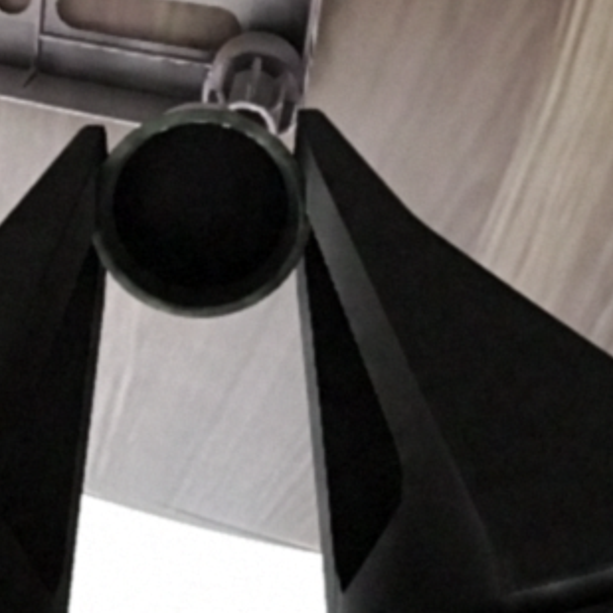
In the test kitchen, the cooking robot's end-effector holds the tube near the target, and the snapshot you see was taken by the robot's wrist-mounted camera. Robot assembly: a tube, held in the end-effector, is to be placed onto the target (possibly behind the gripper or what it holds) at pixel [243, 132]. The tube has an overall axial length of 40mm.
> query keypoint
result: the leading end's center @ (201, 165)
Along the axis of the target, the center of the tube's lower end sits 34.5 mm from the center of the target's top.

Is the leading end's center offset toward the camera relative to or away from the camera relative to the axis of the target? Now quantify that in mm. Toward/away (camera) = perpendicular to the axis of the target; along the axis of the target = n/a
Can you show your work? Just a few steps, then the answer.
Leading end at (201, 165), target at (243, 132)
Gap along the axis ≈ 34.5 mm
Pushed straight on, it lands at (224, 101)
Its miss has a component of 24.9 px toward the camera
Scale that way ≈ 4.33 px/mm
Offset = 24.9 / 4.33 = 5.8 mm
Final answer: toward, 5.8 mm

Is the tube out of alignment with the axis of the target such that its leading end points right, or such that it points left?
left

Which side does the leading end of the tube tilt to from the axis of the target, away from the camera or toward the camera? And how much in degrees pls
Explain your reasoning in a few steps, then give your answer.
If it were straight, the tube would be seen about 25° from end-on
It's seen about 10° from end-on
Its tail end leans 25 - 10 = 15° toward the camera, so its leading end points away from the camera
Final answer: away, 15°
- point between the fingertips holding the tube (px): (200, 150)
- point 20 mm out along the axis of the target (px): (233, 169)
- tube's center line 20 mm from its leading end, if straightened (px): (182, 217)
